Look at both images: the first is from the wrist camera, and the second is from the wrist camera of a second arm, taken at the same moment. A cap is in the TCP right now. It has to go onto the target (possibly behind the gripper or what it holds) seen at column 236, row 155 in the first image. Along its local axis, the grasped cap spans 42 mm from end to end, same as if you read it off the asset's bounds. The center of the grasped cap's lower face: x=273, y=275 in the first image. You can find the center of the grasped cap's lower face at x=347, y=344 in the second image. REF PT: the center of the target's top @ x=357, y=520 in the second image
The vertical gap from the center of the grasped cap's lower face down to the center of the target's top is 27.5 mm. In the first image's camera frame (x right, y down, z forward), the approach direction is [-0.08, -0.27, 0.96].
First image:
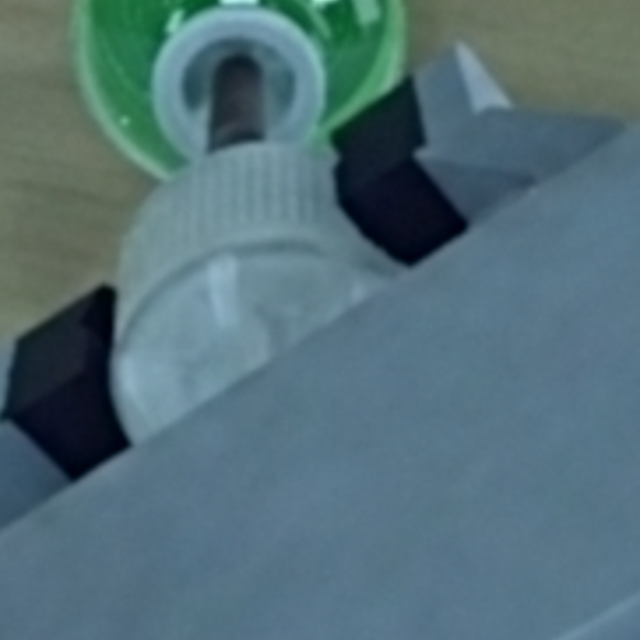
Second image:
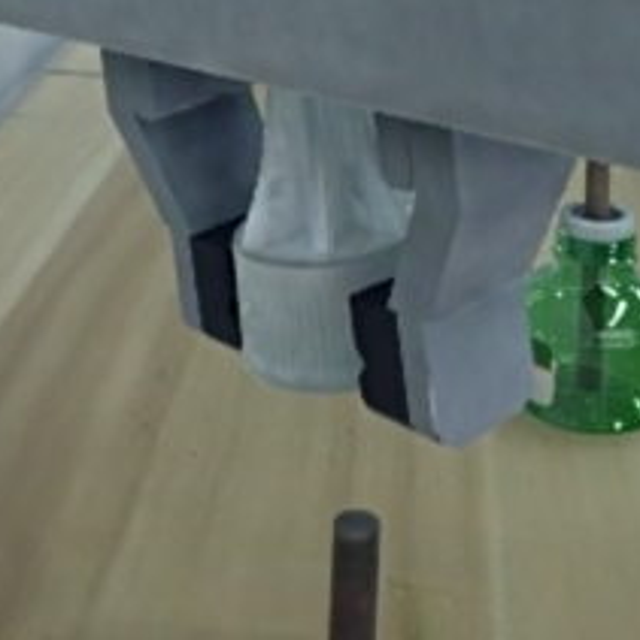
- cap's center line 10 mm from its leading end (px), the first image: x=275, y=333
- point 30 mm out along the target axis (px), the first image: x=233, y=256
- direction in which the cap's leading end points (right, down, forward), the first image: [-0.08, -0.42, 0.91]
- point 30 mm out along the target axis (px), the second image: x=366, y=315
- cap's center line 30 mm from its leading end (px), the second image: x=322, y=134
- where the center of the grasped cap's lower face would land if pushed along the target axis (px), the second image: x=338, y=535
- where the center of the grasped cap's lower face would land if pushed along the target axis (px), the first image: x=270, y=180

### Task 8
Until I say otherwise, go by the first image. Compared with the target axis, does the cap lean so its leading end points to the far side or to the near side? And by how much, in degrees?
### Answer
near side, 9 degrees

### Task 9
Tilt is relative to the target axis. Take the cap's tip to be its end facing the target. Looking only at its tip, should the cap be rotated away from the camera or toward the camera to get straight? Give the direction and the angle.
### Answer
Away from the camera, 9°

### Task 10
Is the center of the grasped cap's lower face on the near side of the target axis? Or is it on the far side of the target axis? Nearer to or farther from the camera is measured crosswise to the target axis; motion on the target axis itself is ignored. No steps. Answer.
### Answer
far side

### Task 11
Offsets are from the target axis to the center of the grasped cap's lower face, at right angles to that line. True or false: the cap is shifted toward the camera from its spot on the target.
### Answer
False

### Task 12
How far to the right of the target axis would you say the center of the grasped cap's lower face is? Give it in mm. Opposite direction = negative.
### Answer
3.7

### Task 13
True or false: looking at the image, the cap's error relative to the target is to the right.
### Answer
True
